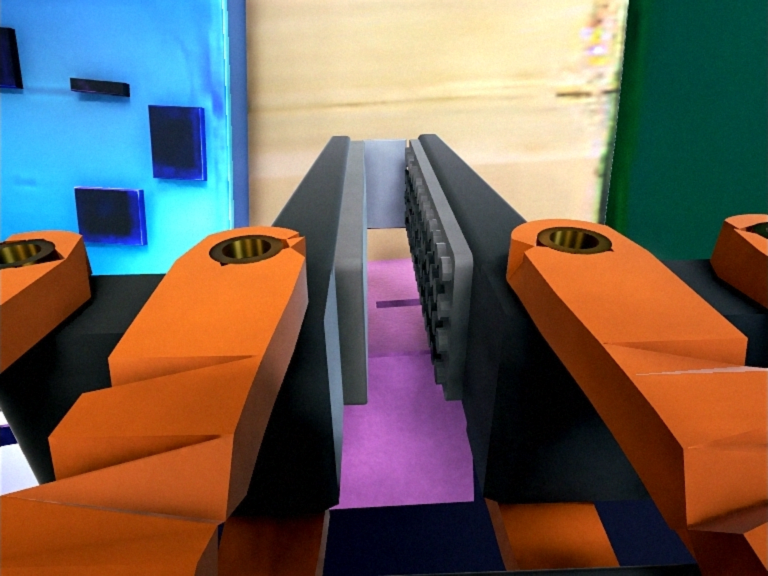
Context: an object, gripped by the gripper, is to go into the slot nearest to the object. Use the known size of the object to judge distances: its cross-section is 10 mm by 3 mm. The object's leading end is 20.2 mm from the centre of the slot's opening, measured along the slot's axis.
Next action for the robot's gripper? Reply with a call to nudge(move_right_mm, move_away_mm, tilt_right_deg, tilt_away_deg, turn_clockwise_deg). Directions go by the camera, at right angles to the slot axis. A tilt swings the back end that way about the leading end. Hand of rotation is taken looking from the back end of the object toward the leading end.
nudge(2.5, 5.0, -3, 0, 3)
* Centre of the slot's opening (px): [401, 303]
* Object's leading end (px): [385, 227]
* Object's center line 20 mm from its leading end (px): [384, 139]
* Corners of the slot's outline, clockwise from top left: [375, 301], [426, 298], [428, 304], [375, 308]
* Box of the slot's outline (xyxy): [375, 298, 428, 308]
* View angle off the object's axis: 83°
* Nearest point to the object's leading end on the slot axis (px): [396, 224]
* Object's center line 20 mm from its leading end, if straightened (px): [379, 139]
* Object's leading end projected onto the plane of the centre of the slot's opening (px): [391, 309]
